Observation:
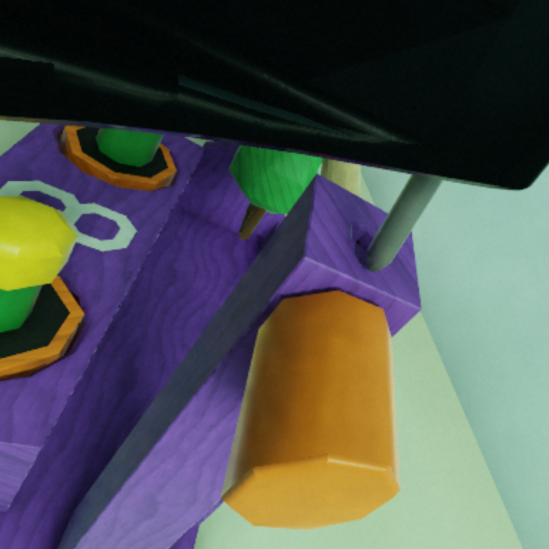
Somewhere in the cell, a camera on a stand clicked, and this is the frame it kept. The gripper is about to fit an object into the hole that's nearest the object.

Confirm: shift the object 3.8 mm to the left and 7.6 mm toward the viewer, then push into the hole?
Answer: Not yet. That move goes the wrong way. Swing the object's upper end 9 degrees to the right and 4 degrees away from the viewer, pivoting on its lower end. Move the object 3.8 mm to the left and 7.6 mm away from the viewer. Then guide it straight in.

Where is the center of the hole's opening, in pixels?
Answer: (368, 238)

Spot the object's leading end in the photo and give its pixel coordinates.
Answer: (371, 268)

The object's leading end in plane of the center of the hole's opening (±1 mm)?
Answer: Yes

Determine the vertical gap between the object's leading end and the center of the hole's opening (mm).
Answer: 0.6 mm

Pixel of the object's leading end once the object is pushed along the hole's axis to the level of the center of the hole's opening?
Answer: (369, 271)

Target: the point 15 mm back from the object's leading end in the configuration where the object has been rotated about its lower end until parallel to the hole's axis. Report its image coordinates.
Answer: (427, 207)
